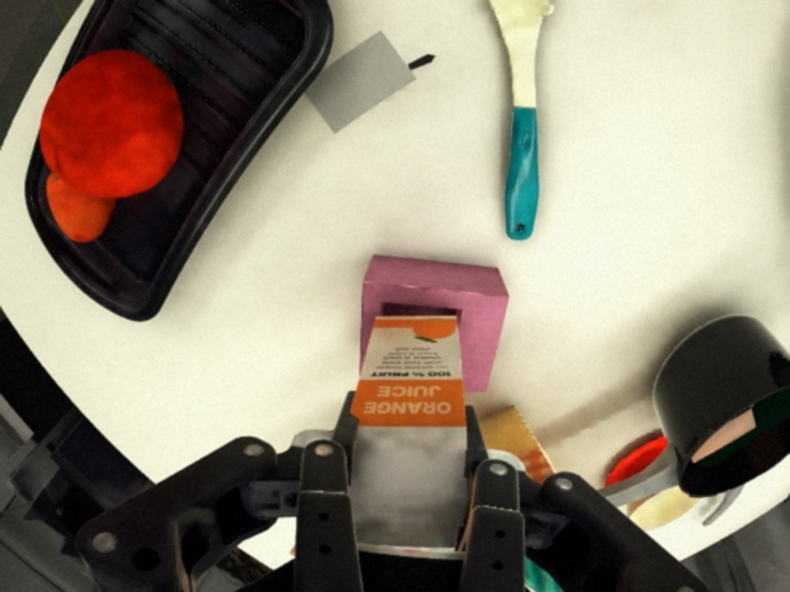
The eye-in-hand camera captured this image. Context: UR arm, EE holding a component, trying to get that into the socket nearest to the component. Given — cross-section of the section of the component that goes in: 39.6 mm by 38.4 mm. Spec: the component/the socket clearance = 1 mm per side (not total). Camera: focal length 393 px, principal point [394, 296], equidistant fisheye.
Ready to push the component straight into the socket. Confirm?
No. Twist the component 7 degrees clockwise, as seen from its rear end. Then slide it straight in.
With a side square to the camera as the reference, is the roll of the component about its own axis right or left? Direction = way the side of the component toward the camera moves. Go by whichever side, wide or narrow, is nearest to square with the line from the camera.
left
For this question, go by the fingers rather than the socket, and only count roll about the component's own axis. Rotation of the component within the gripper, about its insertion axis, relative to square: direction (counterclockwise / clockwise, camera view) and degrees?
counterclockwise, 9°
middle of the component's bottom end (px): [416, 350]
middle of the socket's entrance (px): [417, 340]
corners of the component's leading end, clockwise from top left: [374, 315], [456, 315], [454, 381], [380, 381]
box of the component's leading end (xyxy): [374, 315, 456, 381]
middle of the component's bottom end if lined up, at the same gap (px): [416, 350]
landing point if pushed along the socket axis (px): [417, 340]
